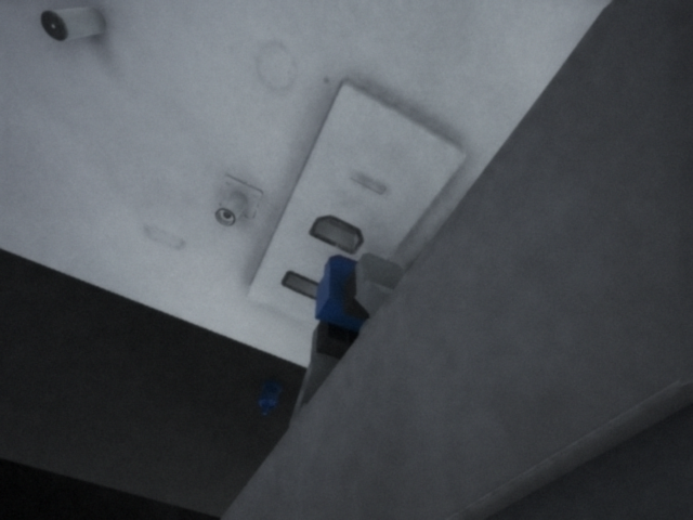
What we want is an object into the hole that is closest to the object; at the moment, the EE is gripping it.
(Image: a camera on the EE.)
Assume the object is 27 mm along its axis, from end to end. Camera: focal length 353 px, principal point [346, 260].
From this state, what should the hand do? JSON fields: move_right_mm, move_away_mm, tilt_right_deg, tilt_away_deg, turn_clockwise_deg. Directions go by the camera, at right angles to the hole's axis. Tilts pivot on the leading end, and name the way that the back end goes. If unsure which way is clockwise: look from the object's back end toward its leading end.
{"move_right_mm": -6.9, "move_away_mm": -3.1, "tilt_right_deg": -7, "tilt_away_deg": -1, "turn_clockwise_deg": 0}
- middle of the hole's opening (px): [338, 234]
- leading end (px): [348, 266]
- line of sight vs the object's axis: 41 deg
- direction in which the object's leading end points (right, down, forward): [-0.01, -0.65, 0.76]
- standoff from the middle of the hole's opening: 16.6 mm
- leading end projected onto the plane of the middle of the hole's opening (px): [352, 242]
